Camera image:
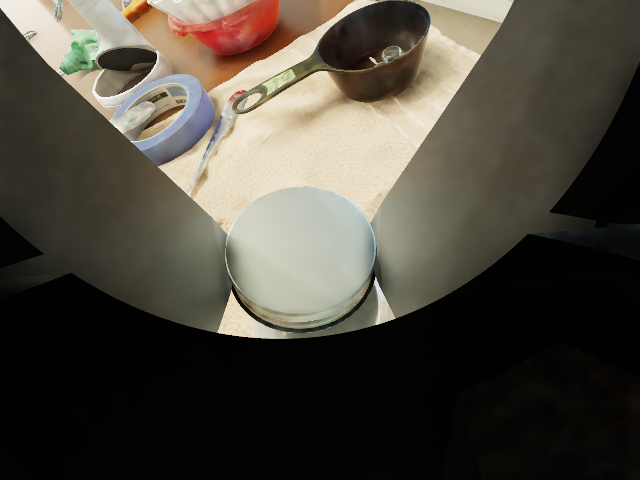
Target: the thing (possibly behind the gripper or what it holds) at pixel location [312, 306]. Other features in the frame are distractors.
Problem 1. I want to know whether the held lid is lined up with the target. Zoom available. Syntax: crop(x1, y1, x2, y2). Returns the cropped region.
crop(140, 160, 450, 470)
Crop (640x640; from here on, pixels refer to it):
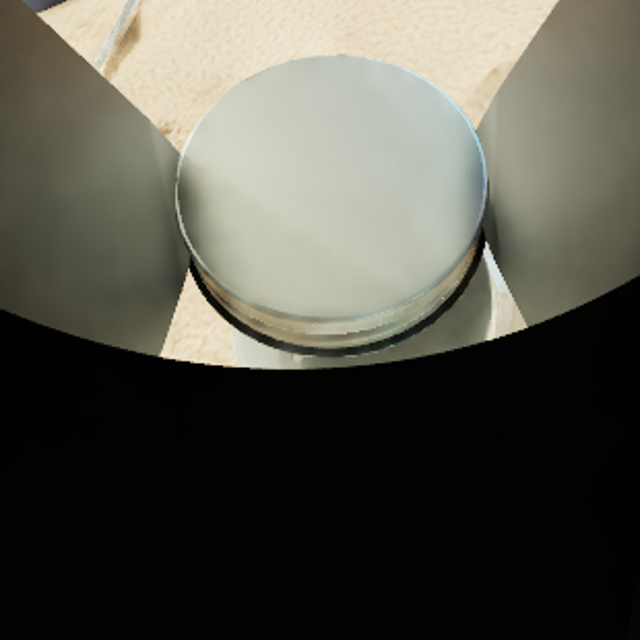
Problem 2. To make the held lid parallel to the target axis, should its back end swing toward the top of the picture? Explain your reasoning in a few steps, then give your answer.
Bottom at (335, 210)
10 mm back along its center line: (331, 173)
If it were straight, that would be at (311, 176)
The difference has a component of 2.0 px toward the top of the picture
At about 6.49 px/mm, that's 2.0 / 6.49 = 0.3 mm
Its back end leans asin(0.3 / 10) = 2° that way, so its bottom points toward the bottom of the picture
=> no
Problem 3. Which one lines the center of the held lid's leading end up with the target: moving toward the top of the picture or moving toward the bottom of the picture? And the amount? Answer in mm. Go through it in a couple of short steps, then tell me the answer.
Bottom at (335, 210), target at (355, 301)
Gap along the axis ≈ 6.2 mm
Pushed straight on, it lands at (348, 228)
Its miss has a component of 74.0 px toward the top of the picture
Scale that way ≈ 6.3 px/mm
Offset = 74.0 / 6.3 = 11.7 mm
=> down, 11.7 mm
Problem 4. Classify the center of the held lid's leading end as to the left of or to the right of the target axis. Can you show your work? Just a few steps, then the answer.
Bottom at (335, 210), target at (355, 301)
Gap along the axis ≈ 6.2 mm
Pushed straight on, it lands at (348, 228)
Its miss has a component of 8.6 px to the left
Scale that way ≈ 6.54 px/mm
Offset = 8.6 / 6.54 = 1.3 mm
=> left
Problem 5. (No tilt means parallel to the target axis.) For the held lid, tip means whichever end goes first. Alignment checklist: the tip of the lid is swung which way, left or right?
left
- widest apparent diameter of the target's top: 275 px
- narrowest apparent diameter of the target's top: 245 px
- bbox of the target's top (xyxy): [231, 183, 491, 445]
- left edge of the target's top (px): (230, 314)
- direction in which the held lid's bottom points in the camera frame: [0.01, 0.54, 0.84]
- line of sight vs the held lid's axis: 30°
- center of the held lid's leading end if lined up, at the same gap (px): (342, 285)
